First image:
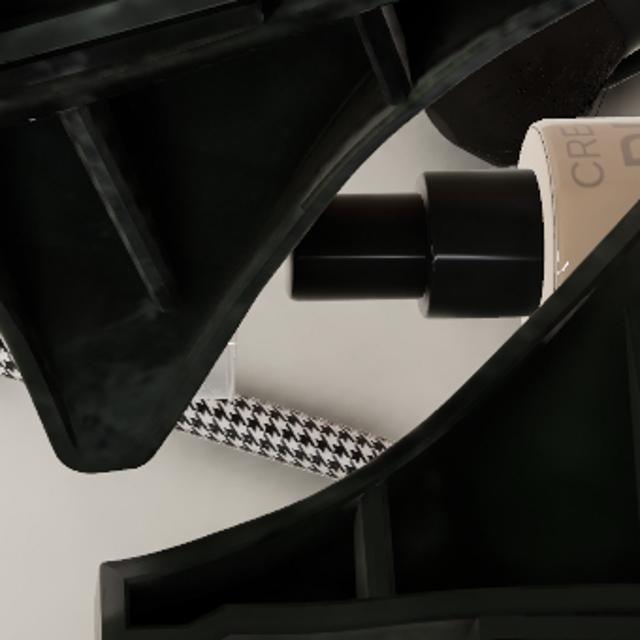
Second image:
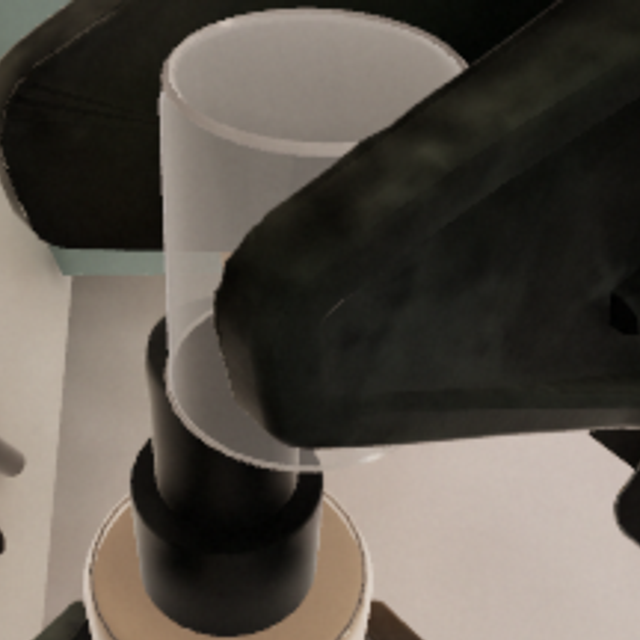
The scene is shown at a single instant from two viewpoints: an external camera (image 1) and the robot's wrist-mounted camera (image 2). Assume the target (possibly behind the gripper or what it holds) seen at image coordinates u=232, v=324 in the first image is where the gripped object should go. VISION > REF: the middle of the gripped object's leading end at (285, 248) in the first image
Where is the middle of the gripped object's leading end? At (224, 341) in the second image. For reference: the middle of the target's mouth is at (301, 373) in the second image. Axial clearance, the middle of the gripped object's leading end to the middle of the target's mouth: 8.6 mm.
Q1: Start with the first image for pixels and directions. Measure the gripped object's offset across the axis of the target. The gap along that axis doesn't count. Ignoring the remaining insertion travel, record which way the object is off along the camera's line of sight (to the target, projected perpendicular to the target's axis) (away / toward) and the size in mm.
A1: Away, 11.1 mm

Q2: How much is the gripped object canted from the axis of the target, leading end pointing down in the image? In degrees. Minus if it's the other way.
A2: 2

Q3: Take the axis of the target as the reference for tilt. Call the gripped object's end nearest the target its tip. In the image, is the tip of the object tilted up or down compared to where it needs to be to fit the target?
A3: down

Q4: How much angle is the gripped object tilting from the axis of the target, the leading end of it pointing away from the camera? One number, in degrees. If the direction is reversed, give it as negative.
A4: -1
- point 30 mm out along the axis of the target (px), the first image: (435, 326)
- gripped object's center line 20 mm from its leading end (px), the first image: (417, 245)
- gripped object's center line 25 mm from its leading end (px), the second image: (227, 499)
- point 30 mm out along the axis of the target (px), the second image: (289, 587)
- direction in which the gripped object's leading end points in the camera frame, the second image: [0.02, -0.68, -0.73]
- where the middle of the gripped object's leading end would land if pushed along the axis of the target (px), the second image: (222, 270)
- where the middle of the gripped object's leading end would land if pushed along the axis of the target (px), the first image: (228, 248)

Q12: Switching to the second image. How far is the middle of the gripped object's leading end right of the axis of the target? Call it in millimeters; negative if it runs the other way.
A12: -7.1

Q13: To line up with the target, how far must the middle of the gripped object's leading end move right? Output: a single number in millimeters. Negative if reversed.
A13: 7.1
